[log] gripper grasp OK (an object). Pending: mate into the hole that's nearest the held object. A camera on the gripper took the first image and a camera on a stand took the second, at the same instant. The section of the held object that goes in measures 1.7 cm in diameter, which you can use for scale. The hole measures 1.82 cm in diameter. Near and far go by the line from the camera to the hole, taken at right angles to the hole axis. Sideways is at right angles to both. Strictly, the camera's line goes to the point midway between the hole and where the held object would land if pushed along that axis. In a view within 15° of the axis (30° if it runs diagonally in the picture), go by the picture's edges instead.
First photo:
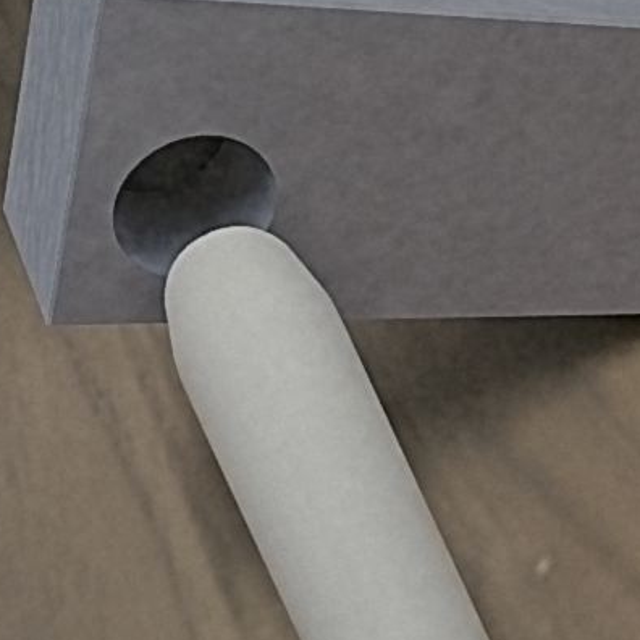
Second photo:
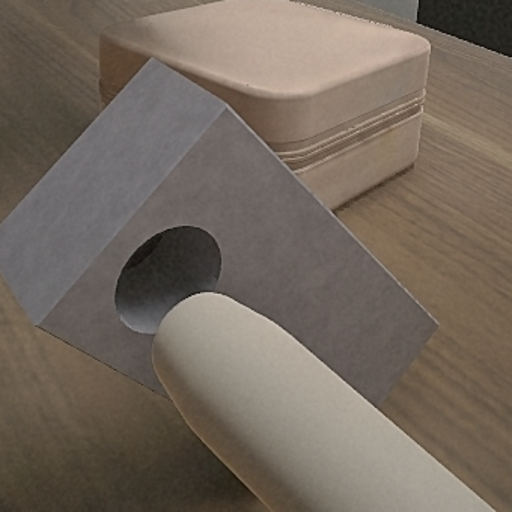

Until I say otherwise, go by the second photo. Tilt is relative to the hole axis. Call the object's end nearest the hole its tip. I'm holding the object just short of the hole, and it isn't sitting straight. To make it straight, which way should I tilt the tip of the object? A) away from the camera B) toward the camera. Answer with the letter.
B

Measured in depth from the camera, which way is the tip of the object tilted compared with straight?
Away from the camera

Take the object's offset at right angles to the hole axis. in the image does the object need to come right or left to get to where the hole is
right

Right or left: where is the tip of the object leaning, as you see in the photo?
left

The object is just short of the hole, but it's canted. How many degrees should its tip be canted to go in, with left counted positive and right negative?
-3°

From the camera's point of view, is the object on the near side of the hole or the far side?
The far side.
